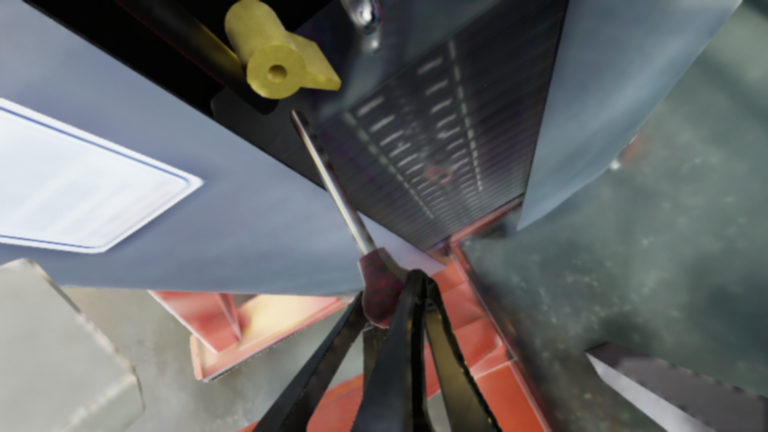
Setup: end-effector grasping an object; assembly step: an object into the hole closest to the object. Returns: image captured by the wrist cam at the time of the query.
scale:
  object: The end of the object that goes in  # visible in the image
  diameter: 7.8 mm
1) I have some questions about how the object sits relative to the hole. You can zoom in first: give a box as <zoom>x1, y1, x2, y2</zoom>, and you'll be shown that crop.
<zoom>230, 40, 360, 170</zoom>
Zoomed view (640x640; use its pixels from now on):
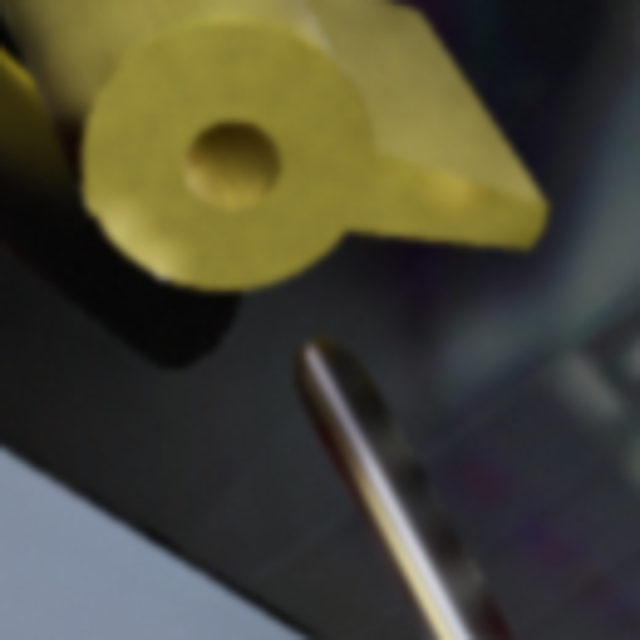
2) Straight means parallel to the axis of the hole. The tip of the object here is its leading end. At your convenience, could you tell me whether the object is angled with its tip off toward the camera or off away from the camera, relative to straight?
Toward
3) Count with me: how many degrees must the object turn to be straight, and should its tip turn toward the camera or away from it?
8 degrees, away from the camera.
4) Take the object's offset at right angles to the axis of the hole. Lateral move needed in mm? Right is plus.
2 mm
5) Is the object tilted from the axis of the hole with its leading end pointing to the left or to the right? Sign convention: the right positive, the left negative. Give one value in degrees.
-1
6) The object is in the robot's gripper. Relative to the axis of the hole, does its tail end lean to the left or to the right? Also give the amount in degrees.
Right, 1°
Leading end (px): (315, 350)
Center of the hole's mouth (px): (233, 166)
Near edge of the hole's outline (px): (212, 124)
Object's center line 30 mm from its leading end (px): (429, 562)
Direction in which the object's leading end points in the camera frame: [-0.48, -0.83, 0.28]
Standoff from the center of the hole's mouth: 32 mm
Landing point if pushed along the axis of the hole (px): (224, 177)
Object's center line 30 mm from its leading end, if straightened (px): (415, 542)
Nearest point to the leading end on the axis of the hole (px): (324, 338)
